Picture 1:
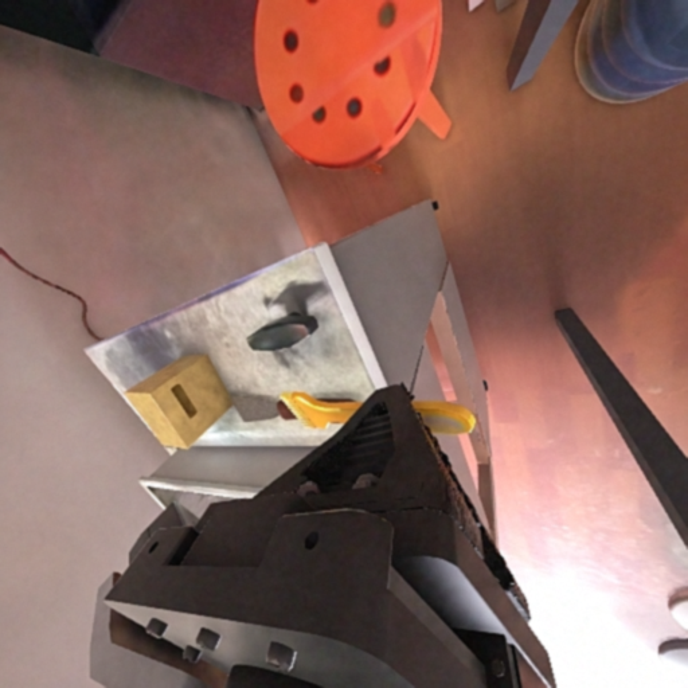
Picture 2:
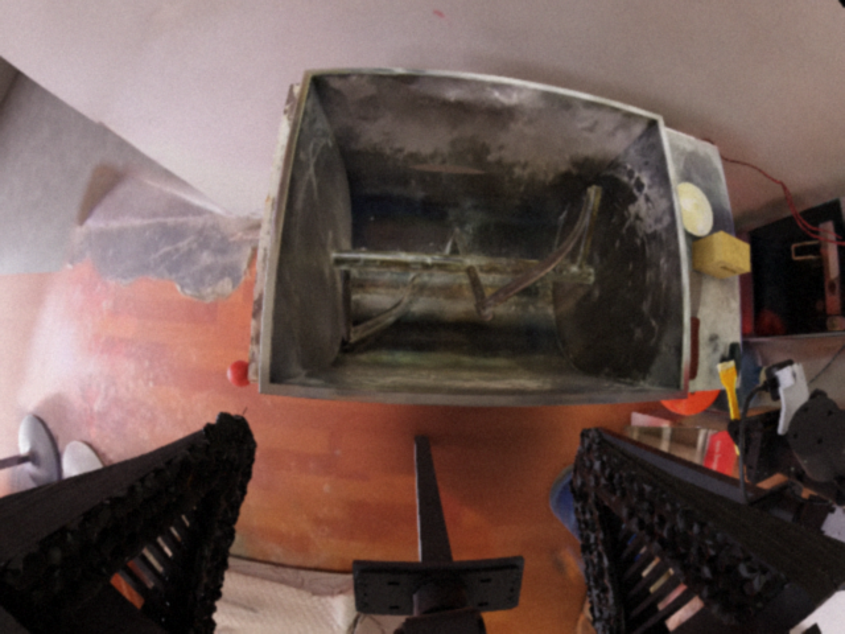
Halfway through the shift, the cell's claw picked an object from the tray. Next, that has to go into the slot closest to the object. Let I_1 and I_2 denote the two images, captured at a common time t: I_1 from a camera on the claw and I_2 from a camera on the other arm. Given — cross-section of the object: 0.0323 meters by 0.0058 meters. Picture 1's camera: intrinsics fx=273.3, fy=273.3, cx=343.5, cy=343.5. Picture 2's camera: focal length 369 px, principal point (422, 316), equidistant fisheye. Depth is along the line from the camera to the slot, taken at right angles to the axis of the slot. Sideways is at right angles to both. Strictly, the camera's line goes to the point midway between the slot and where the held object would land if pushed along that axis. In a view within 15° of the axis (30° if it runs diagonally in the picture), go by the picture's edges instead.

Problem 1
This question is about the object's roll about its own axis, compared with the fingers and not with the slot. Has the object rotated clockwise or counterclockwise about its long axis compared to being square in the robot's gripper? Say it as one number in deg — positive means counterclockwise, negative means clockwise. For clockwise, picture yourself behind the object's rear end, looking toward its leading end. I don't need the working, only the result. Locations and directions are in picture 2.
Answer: -1
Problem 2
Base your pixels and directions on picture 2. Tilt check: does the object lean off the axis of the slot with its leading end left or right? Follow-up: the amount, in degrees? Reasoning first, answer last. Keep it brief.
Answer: Leading end at (725, 362)
50 mm back along its center line: (732, 398)
If it were straight, that would be at (720, 399)
The difference has a component of 12.2 px right
At about 0.67 px/mm, that's 12.2 / 0.67 = 18.2 mm
Its rear end leans asin(18.2 / 50) = 21° that way, so its leading end points left
=> left, 21°
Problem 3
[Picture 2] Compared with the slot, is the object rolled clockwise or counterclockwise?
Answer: counterclockwise
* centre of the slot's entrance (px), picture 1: (184, 401)
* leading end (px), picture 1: (295, 409)
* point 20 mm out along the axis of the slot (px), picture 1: (198, 401)
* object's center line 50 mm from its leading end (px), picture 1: (340, 412)
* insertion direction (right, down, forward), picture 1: [-0.89, 0.07, 0.46]
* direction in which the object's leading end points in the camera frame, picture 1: [-0.66, 0.15, 0.74]
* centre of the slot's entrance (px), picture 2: (729, 269)
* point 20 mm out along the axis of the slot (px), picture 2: (729, 283)
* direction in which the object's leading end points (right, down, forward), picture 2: [-0.08, -0.94, 0.34]
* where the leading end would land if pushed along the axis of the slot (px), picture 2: (730, 269)
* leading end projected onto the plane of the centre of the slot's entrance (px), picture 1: (183, 404)
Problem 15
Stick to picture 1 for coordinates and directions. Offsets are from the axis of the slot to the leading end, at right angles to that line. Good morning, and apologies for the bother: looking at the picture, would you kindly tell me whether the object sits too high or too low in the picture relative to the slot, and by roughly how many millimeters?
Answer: Too low, by 2.8 mm
